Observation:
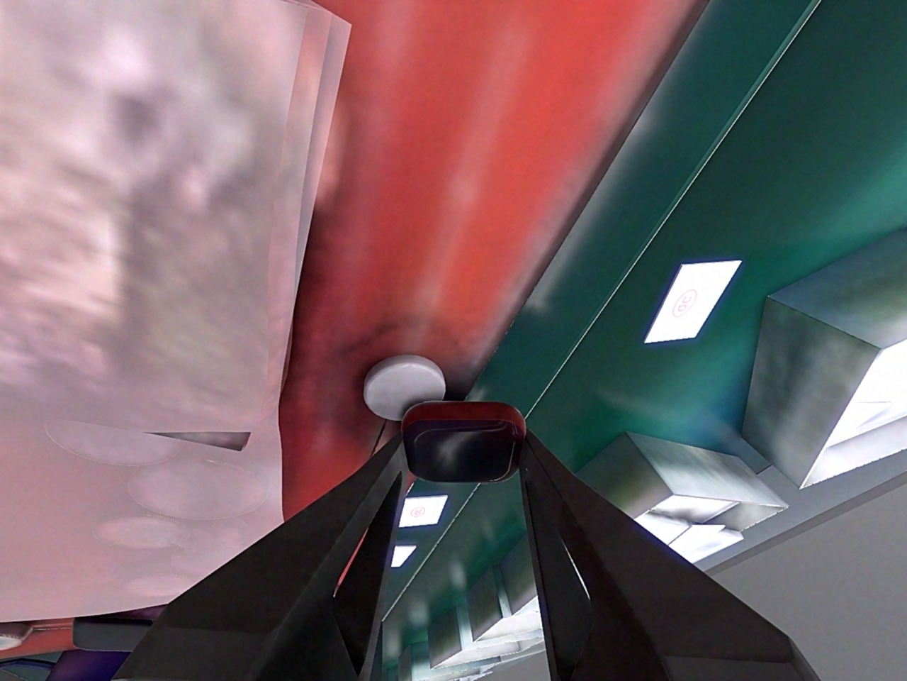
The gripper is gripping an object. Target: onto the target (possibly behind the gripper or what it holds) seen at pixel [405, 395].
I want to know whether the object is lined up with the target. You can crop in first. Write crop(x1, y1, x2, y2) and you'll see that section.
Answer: crop(310, 300, 600, 590)
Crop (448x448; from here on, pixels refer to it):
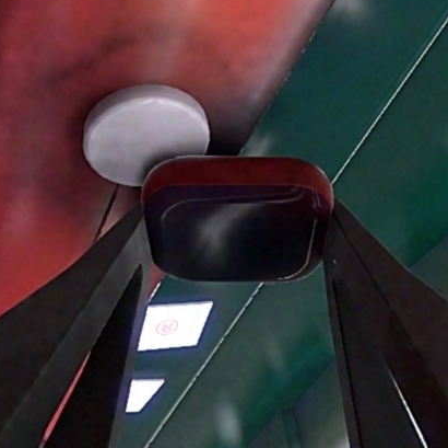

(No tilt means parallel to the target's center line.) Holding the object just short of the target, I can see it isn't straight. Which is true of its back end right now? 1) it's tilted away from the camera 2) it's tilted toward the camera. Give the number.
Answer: 2

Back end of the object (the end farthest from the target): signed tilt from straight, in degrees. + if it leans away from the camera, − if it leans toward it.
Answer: -2°

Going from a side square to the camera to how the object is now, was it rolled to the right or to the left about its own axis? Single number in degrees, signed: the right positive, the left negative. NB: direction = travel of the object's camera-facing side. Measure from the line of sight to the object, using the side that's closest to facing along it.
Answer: 0

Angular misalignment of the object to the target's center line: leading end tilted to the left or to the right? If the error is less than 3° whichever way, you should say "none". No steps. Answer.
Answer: right

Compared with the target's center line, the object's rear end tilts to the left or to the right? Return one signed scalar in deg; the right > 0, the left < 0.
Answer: -11

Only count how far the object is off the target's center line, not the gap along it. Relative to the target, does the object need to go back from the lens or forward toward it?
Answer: Forward toward the lens, 17.1 mm.

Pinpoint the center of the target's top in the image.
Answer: (148, 147)

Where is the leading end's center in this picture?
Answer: (236, 201)

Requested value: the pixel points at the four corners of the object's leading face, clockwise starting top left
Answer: (150, 151), (323, 151), (308, 243), (164, 242)

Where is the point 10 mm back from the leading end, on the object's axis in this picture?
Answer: (236, 237)

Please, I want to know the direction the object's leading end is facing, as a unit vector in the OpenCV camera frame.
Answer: [0.02, -0.58, 0.81]

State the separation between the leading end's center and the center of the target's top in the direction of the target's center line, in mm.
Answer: 7.4 mm

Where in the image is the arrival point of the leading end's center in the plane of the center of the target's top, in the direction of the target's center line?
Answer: (230, 178)
